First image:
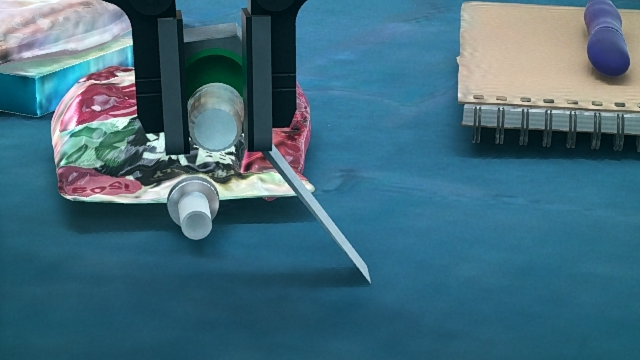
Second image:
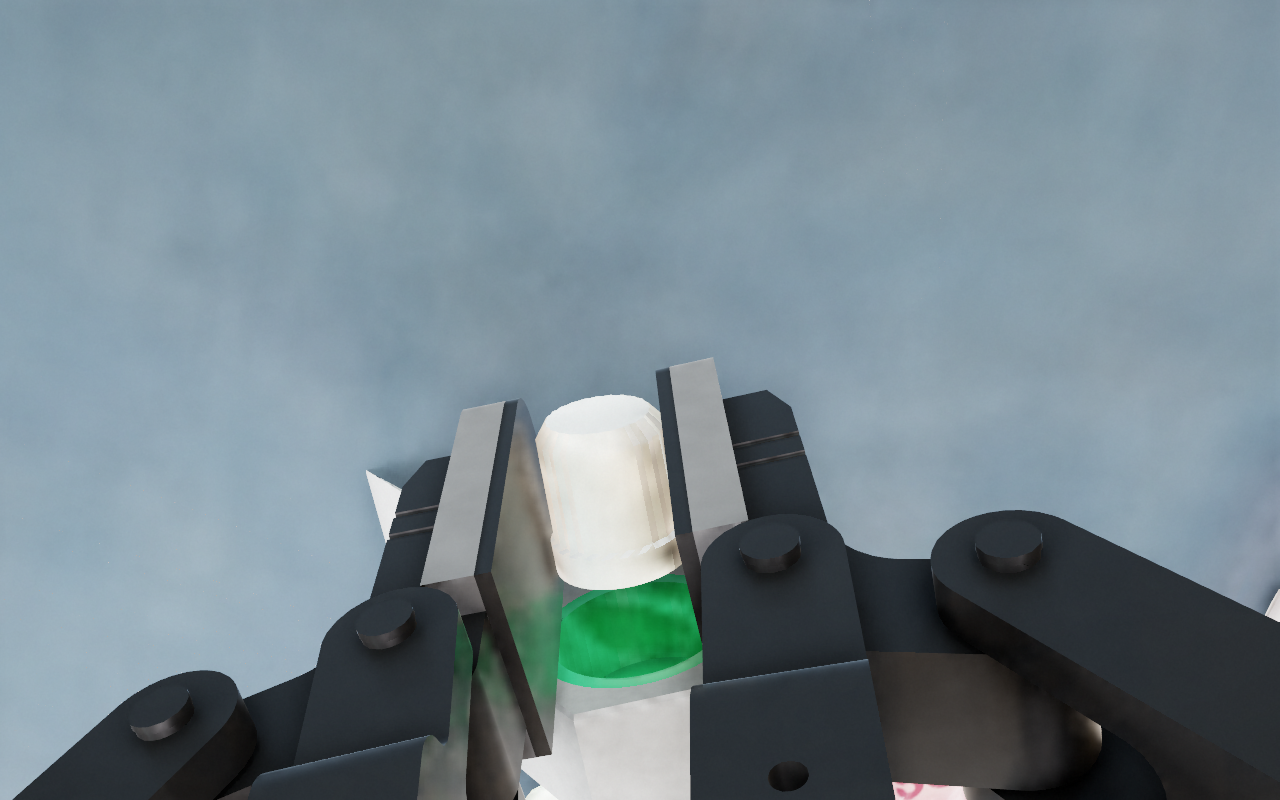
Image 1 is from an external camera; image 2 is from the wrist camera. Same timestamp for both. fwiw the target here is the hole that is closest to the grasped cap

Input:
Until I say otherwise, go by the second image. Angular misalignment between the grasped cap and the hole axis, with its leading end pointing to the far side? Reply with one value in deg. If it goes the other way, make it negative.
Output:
-1

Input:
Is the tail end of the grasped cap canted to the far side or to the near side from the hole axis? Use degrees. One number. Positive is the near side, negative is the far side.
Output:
-1

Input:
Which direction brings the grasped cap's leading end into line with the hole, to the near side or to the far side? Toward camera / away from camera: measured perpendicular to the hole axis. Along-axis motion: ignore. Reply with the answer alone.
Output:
near side

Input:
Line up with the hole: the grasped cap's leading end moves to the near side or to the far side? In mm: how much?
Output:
4.2 mm to the near side

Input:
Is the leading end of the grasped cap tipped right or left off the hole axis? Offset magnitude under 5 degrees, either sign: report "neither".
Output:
neither

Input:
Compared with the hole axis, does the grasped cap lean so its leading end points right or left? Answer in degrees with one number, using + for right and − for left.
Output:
-1
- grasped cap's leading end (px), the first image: (215, 109)
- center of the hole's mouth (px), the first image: (214, 88)
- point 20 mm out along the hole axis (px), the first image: (214, 107)
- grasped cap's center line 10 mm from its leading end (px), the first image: (215, 120)
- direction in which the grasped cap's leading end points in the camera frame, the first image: [-0.05, -0.34, 0.94]
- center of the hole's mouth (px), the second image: (638, 627)
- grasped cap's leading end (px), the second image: (625, 555)
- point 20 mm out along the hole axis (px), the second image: (605, 469)
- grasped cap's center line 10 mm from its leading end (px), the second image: (610, 476)
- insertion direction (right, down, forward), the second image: [0.18, 0.92, 0.36]
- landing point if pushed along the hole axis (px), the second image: (636, 608)
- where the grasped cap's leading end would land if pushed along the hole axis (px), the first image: (215, 102)

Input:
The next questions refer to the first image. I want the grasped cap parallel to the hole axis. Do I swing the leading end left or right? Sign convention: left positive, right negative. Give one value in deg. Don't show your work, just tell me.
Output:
1

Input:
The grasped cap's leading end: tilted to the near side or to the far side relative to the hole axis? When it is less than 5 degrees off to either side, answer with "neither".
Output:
neither
